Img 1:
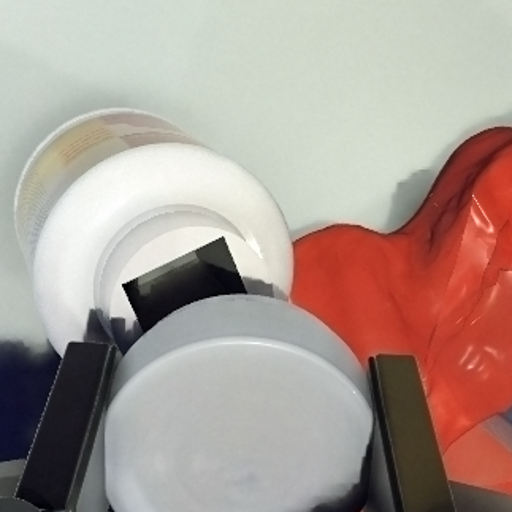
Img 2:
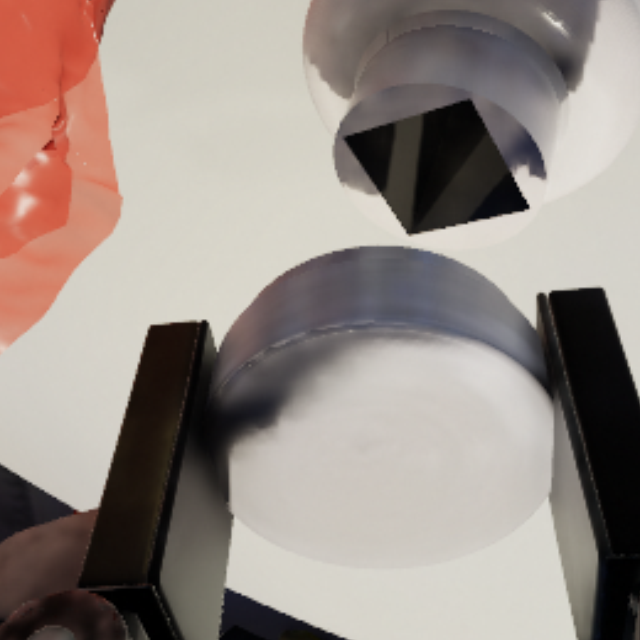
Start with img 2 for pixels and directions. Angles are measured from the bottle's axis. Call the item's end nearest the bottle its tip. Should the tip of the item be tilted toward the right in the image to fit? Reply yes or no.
yes
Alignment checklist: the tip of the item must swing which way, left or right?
right
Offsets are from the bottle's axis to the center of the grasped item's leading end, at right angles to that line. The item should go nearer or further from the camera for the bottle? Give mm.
Further, 3 mm.
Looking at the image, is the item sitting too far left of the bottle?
No
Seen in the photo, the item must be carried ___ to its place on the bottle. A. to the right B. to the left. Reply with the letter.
B
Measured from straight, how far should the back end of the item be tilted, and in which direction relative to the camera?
16°, away from the camera
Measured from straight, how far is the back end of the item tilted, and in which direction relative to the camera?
16°, toward the camera
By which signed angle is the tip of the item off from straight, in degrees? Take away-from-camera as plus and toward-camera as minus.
+16°
